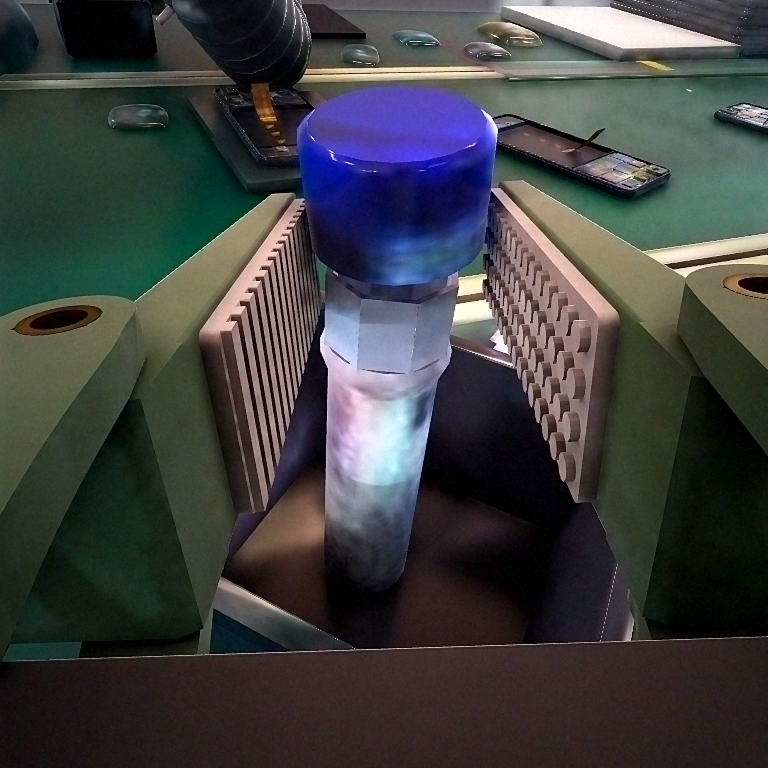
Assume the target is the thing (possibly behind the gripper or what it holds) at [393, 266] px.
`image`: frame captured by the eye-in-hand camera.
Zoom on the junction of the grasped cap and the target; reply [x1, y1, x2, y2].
[200, 50, 540, 390]
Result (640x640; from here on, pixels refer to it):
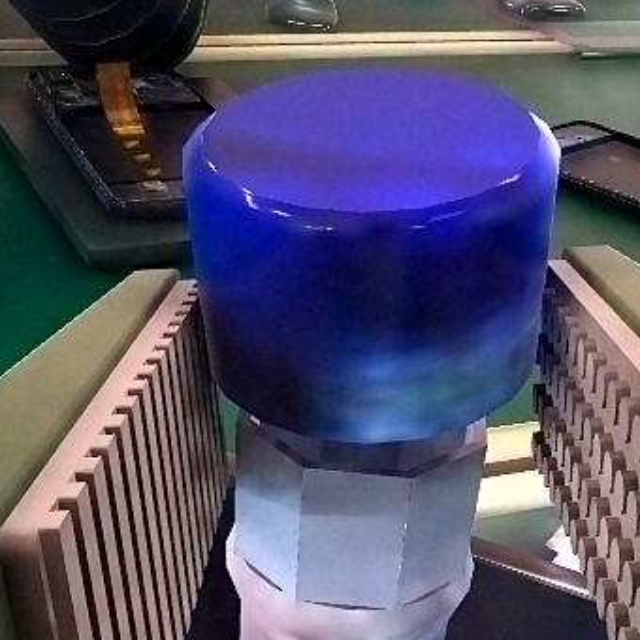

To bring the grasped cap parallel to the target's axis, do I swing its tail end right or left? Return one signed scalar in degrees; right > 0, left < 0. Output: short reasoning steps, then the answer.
Lower end at [371, 342]
20 mm back along its center line: [370, 150]
If it were straight, that would be at [391, 142]
The difference has a component of 19.9 px left
At about 10.92 px/mm, that's 19.9 / 10.92 = 1.8 mm
Its tail end leans asin(1.8 / 20) = 5° that way, so its lower end points right
So: 5

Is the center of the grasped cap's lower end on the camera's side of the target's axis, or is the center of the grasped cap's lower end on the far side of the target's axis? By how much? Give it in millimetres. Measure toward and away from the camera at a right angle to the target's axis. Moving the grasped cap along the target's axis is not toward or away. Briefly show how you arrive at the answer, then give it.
Lower end at [371, 342], target at [364, 406]
Gap along the axis ≈ 8.9 mm
Pushed straight on, it lands at [363, 417]
Its miss has a component of 10.3 px towards the camera
Scale that way ≈ 4.6 px/mm
Offset = 10.3 / 4.6 = 2.2 mm
So: Camera's side, 2.2 mm

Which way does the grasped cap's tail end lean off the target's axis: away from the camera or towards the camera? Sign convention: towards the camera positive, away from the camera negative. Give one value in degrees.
6
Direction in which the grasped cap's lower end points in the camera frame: [0.02, 0.69, 0.73]
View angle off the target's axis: 61°
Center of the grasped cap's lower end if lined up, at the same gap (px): [372, 332]
